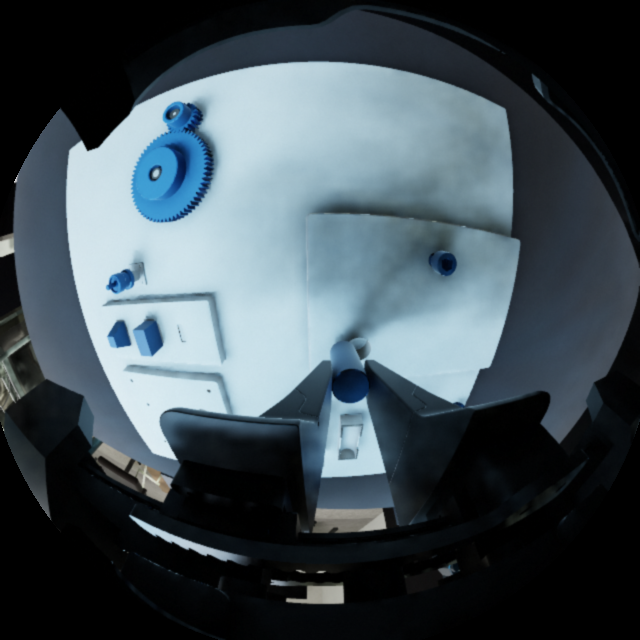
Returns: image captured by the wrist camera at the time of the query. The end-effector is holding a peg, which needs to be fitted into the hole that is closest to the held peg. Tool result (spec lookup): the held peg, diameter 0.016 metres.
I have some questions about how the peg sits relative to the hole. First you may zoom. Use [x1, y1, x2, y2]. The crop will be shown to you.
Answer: [270, 330, 410, 470]
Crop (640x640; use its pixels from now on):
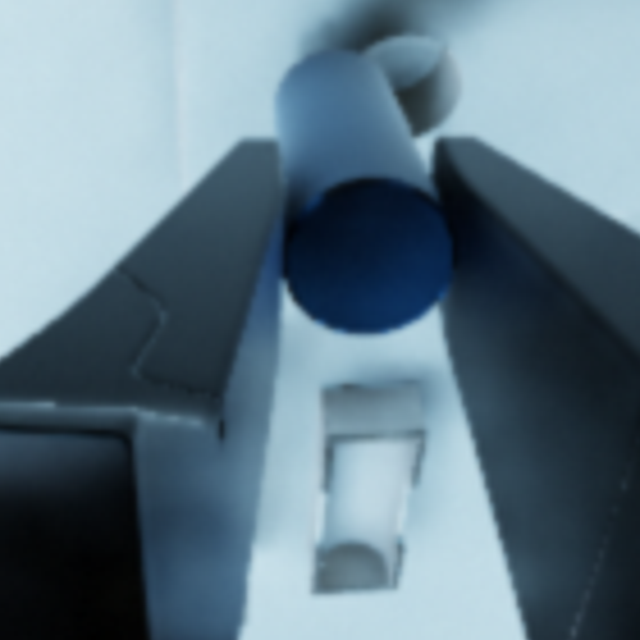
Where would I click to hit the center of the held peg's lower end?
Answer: [333, 106]
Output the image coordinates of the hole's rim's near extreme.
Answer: [391, 38]
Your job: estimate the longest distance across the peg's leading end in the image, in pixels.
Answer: 120
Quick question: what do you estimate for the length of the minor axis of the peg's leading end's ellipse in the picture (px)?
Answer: 113
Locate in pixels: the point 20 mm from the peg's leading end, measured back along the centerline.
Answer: [345, 155]
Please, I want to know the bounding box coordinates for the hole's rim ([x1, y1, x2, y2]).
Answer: [343, 36, 462, 140]
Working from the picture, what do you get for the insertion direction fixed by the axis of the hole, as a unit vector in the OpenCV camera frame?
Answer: [-0.01, -0.40, 0.92]
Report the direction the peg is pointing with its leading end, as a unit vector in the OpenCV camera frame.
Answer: [0.03, -0.15, 0.99]
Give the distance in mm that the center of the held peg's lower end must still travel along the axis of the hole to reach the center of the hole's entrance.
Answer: 4.4 mm
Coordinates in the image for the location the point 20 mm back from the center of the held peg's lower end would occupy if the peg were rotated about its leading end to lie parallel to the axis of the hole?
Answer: [350, 194]
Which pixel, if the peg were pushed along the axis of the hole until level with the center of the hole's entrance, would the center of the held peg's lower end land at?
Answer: [330, 89]
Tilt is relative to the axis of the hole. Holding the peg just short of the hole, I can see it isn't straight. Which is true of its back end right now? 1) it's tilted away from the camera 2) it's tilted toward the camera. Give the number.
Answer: 2
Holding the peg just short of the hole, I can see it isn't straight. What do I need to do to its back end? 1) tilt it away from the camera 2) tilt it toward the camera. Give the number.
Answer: 1
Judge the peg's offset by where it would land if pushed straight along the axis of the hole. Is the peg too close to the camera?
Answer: Yes.
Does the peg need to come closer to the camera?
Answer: No.
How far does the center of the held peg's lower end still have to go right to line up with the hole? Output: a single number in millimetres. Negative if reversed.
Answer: +9.7
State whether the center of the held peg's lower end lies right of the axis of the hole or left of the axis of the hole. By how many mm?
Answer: 9.7 mm left
